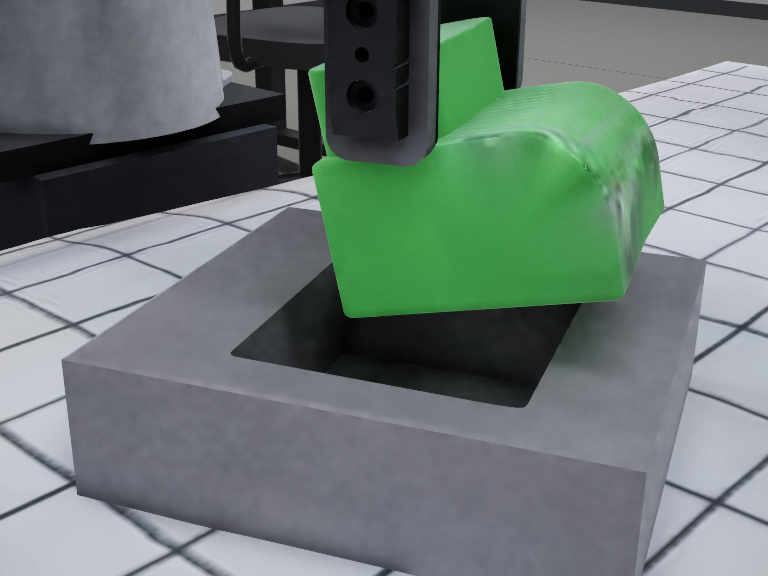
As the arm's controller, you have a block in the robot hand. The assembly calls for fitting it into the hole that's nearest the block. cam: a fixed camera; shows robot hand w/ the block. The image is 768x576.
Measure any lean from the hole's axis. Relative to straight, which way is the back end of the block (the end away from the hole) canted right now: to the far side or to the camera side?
Far side

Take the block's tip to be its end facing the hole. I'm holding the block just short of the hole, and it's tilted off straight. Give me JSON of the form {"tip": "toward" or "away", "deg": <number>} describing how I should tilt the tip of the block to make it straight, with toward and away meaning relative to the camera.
{"tip": "away", "deg": 4}

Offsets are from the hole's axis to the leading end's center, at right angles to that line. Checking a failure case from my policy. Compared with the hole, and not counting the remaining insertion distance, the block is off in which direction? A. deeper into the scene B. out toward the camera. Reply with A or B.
A

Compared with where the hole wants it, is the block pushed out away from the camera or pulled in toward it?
Pushed out

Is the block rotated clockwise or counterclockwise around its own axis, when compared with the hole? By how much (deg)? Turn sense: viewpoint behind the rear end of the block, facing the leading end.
0°

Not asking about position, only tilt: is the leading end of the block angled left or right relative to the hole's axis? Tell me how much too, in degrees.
Right, 13°

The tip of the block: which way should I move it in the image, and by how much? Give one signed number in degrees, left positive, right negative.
13°

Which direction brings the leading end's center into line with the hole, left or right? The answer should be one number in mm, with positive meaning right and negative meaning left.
-21.4

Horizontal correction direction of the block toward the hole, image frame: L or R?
L

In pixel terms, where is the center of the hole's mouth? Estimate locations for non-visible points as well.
[419, 318]

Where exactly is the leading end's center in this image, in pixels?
[512, 262]

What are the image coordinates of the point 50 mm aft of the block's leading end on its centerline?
[474, 52]

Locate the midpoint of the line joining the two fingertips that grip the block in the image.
[434, 114]

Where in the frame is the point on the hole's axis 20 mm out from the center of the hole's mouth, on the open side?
[421, 239]

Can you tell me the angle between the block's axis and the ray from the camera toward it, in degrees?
73°

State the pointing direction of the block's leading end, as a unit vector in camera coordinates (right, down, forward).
[0.21, 0.93, 0.30]

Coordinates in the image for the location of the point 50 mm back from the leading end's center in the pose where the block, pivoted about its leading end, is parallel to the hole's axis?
[524, 50]

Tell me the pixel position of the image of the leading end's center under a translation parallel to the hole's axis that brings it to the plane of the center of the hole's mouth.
[509, 308]

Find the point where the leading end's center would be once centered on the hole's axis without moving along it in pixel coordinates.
[420, 272]
